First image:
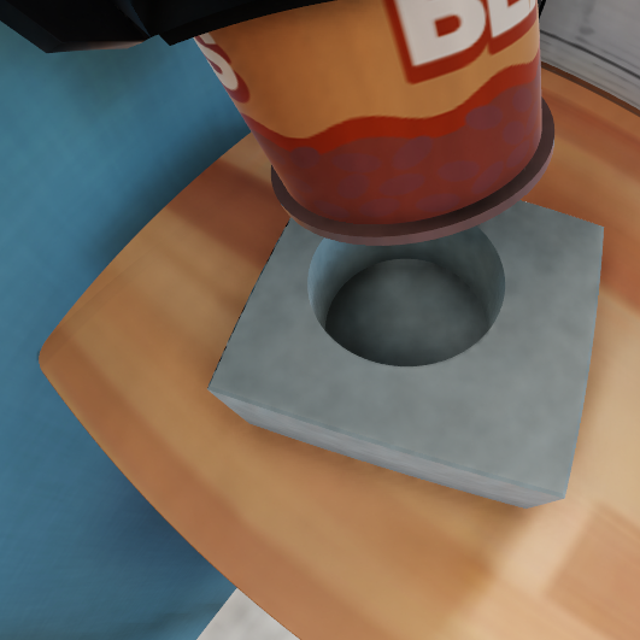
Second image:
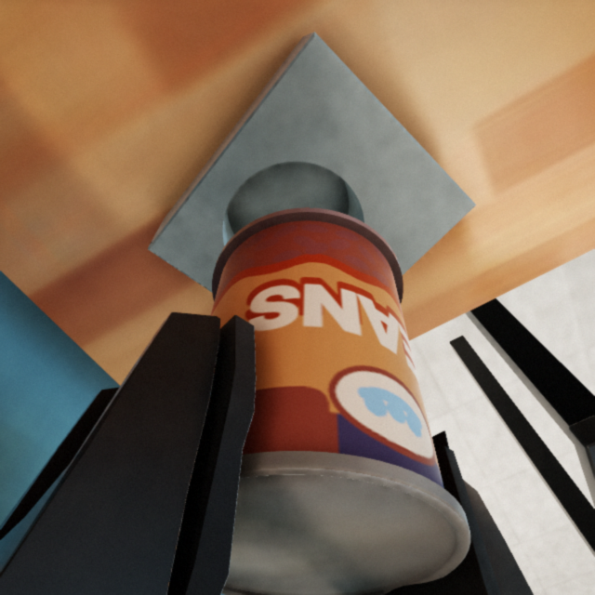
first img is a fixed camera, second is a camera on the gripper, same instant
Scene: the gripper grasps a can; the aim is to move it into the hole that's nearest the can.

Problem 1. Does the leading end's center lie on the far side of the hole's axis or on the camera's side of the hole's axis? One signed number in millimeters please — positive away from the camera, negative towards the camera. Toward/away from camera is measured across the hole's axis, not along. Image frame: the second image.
-0.4

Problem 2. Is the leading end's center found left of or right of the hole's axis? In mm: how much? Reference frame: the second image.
left, 0.3 mm

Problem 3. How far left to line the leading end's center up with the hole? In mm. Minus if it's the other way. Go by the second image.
-0.3

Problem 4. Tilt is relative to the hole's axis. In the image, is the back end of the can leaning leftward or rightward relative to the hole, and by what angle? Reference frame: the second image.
Leftward, 9°

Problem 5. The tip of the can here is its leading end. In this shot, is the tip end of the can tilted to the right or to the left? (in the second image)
It's tilted to the right.

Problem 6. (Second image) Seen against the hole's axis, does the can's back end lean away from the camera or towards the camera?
away

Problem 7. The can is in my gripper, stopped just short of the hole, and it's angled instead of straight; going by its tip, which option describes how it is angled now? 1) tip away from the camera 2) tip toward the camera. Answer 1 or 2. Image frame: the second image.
2
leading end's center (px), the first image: (408, 136)
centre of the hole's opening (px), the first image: (406, 274)
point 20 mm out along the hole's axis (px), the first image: (406, 218)
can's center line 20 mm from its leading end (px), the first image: (375, 27)
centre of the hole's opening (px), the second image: (294, 234)
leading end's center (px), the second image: (307, 292)
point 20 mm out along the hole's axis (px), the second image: (300, 259)
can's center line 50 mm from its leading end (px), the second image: (303, 497)
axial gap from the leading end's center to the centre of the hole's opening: 40.2 mm
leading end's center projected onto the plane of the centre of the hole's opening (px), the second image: (293, 233)
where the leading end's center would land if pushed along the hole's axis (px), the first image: (407, 272)
